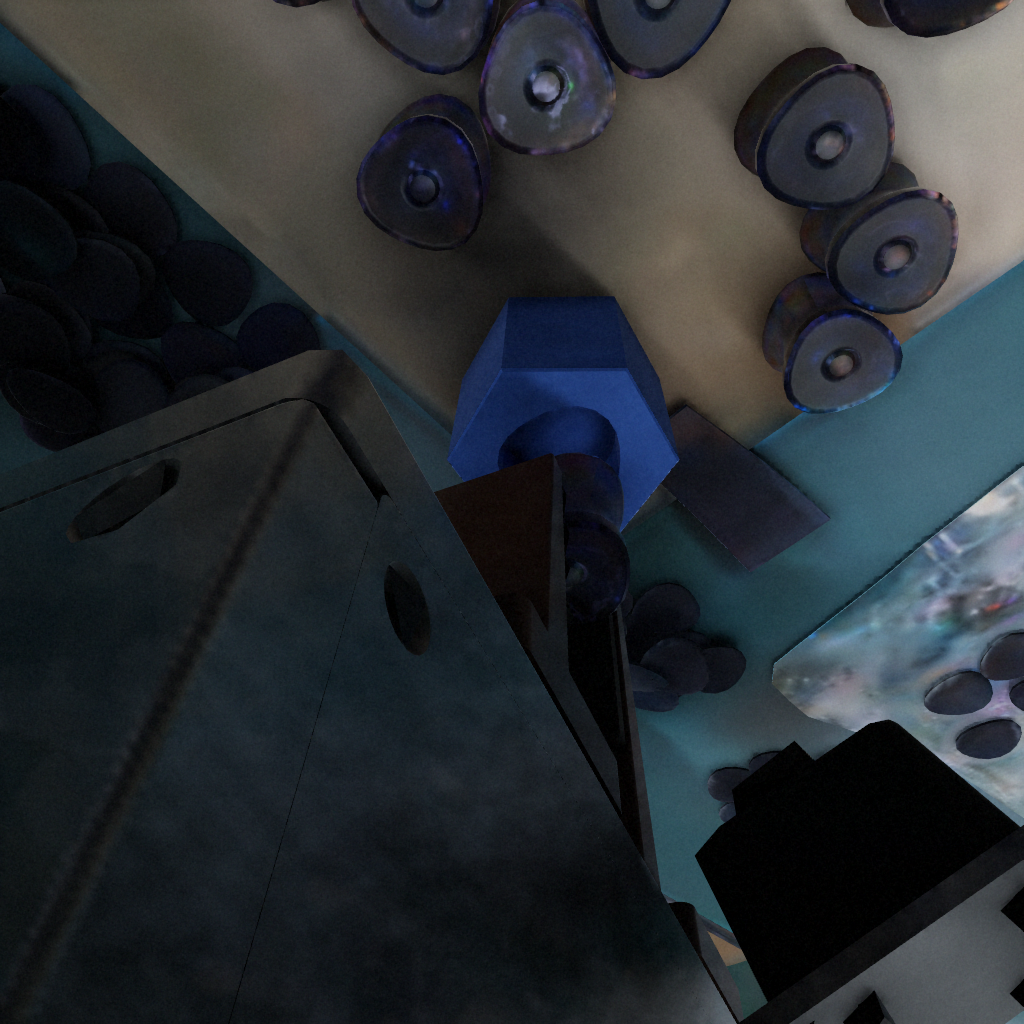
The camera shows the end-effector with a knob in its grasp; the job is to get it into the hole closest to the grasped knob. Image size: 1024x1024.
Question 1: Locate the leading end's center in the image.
[564, 504]
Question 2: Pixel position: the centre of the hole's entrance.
[562, 461]
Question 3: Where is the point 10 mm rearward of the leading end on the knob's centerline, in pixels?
[565, 537]
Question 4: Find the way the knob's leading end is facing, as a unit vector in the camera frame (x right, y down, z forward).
[0.04, -0.60, 0.80]
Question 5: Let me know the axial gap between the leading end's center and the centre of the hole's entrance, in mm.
11.8 mm
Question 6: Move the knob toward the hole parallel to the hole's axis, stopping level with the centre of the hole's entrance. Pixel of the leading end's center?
[563, 469]
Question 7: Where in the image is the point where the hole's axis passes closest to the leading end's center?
[563, 495]
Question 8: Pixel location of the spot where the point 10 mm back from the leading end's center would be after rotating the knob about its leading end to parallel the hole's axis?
[565, 536]
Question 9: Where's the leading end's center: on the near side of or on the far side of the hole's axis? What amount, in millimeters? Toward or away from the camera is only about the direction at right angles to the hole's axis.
Far side, 2.0 mm
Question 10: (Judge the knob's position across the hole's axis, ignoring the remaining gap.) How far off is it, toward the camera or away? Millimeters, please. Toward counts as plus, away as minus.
-2.0 mm
